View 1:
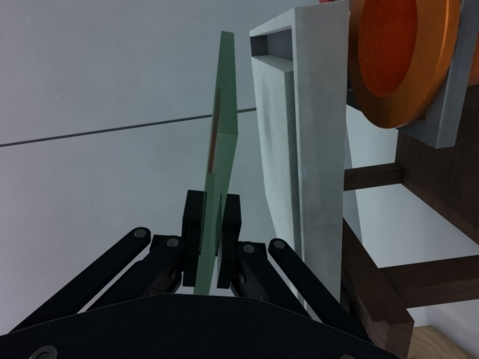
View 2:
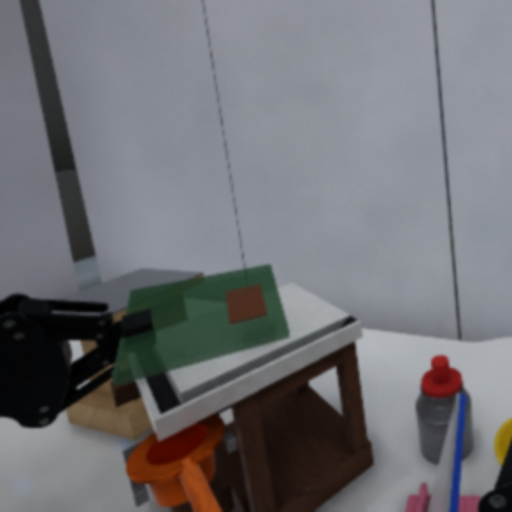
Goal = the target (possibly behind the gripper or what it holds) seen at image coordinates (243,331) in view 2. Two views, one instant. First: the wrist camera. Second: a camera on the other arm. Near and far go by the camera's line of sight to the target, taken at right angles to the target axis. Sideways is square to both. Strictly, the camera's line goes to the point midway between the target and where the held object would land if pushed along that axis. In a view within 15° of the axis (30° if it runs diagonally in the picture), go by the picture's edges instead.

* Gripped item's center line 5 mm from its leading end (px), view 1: (211,159)
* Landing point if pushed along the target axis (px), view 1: (276,152)
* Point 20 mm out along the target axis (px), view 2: (239,309)
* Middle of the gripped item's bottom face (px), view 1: (221,160)
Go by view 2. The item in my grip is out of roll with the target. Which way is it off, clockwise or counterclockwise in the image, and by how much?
Clockwise, by 15°.
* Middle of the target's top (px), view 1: (271,155)
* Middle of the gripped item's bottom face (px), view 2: (208,316)
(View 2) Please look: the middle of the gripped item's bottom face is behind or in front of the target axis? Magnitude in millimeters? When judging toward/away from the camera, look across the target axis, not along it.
In front, 15.9 mm
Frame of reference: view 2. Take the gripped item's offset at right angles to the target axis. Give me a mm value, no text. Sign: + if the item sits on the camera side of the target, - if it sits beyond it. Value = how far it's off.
15.9
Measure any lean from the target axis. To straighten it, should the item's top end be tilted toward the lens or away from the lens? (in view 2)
Away from the lens, 16 degrees.
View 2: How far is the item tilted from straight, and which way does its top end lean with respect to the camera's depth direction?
16 degrees, top end toward the camera
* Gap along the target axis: 28.0 mm
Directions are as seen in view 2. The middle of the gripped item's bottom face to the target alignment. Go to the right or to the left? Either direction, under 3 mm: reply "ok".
Right
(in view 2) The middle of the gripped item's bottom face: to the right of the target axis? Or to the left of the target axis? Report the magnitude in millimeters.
Left, 22.2 mm
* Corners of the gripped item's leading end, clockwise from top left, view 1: (234,32), (238,134), (206,307), (215,169)
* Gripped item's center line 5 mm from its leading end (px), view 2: (207,311)
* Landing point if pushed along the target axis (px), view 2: (214,349)
